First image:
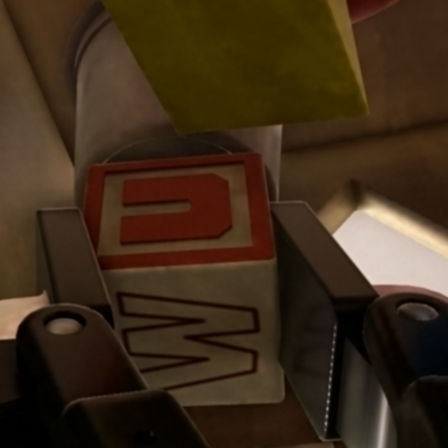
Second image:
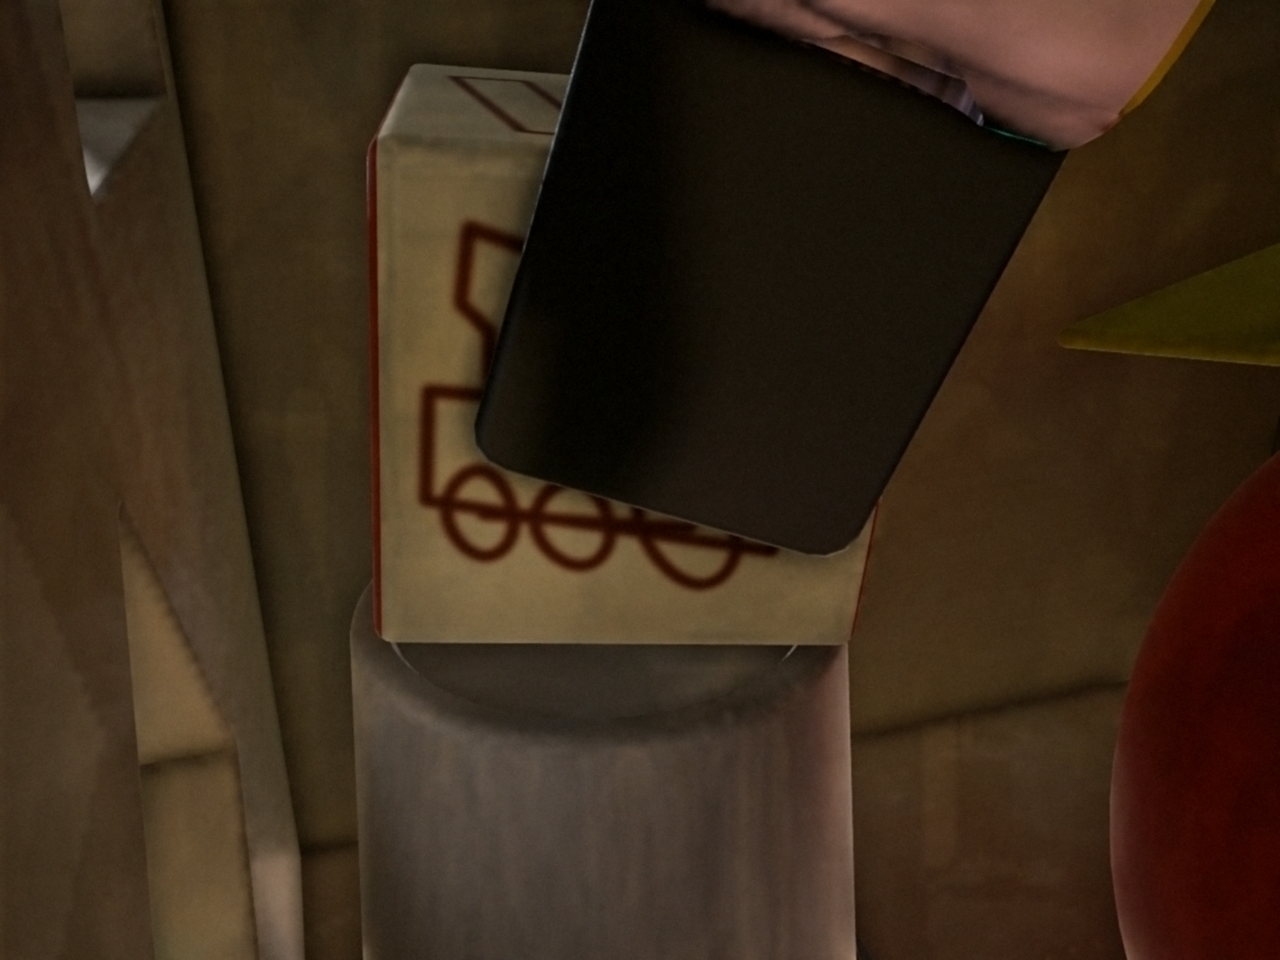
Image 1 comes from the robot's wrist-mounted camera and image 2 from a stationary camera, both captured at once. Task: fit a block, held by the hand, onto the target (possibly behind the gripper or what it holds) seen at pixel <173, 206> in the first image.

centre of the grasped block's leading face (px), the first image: (181, 226)
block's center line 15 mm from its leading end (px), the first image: (182, 278)
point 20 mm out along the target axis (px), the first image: (170, 283)
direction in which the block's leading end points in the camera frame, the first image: [0.12, -0.54, 0.83]
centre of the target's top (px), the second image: (599, 592)
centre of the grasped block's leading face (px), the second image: (601, 534)
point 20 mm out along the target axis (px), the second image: (592, 339)
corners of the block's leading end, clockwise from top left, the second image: (402, 442), (760, 453), (859, 653), (372, 650)
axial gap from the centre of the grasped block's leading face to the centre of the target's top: 6 mm
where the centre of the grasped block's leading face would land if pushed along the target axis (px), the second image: (603, 602)
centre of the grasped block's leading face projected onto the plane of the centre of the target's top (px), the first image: (182, 205)

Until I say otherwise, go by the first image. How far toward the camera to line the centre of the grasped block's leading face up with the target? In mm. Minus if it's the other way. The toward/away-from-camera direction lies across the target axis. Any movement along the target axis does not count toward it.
0

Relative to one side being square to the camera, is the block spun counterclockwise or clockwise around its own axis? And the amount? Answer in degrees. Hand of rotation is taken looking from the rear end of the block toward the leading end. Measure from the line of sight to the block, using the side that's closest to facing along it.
4° counterclockwise

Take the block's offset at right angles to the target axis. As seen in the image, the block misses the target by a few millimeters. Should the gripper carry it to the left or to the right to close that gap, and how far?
To the left, 2 mm

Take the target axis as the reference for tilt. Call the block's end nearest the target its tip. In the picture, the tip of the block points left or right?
left

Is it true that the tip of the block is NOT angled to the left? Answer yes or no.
no

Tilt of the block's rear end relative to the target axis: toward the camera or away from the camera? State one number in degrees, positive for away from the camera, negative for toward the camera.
-6

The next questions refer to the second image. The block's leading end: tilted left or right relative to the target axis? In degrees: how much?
6° left

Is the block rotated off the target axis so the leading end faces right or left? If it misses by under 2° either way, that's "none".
left

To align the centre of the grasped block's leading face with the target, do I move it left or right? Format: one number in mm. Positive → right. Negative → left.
0

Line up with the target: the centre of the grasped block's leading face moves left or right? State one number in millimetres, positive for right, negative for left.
0

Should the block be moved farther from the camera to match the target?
Yes
